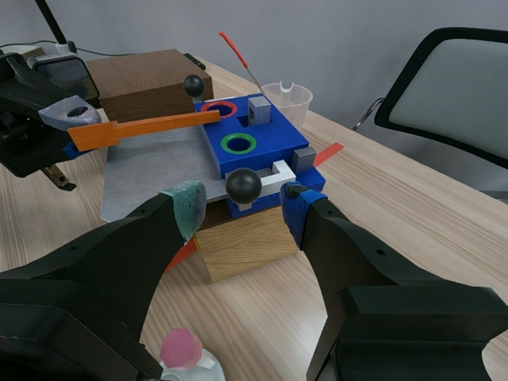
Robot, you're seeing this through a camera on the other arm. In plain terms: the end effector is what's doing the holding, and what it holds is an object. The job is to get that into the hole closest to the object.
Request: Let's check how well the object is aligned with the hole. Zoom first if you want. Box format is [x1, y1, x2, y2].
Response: [190, 60, 290, 160]
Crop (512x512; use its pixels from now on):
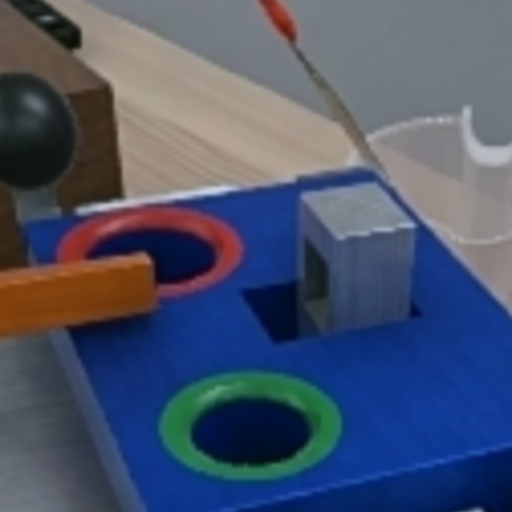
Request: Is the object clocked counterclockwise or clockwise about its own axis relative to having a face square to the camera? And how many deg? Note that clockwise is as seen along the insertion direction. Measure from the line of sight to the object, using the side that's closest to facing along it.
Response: Can't tell exactly from this view: somewhere between 21° clockwise and 15° counterclockwise. I'd look again from closer, or from another side.
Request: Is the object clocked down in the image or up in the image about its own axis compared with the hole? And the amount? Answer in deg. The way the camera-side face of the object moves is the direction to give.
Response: Can't tell exactly from this view: probably between 31° up and 6° down. A closer look or another angle would help.
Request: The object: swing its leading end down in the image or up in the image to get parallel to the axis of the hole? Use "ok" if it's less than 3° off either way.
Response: ok
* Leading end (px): (153, 281)
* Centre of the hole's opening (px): (316, 285)
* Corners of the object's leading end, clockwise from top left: (145, 252), (153, 259), (161, 310), (153, 302)
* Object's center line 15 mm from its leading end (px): (61, 296)
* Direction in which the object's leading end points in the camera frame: [0.92, -0.26, 0.28]
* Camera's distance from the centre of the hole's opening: 19.2 cm
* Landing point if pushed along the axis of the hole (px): (306, 255)
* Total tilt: 1°
